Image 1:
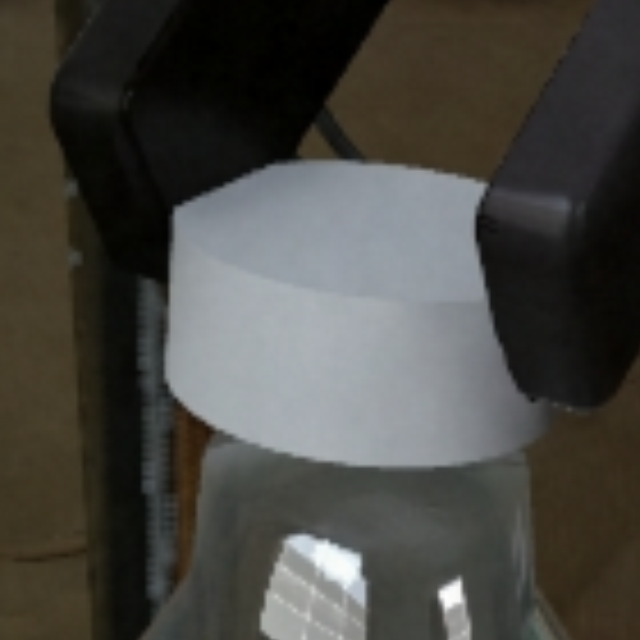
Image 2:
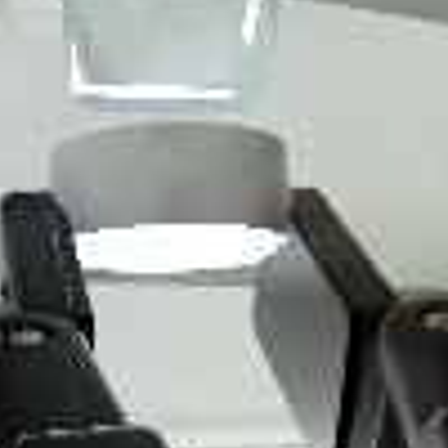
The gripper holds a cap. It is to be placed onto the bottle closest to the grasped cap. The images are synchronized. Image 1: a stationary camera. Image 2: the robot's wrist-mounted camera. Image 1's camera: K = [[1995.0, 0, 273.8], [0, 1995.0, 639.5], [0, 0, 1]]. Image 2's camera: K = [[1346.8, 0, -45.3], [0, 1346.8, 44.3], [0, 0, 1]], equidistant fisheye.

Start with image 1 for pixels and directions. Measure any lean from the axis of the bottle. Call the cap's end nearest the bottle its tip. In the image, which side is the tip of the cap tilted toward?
Left
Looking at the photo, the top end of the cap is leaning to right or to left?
right
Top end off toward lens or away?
away
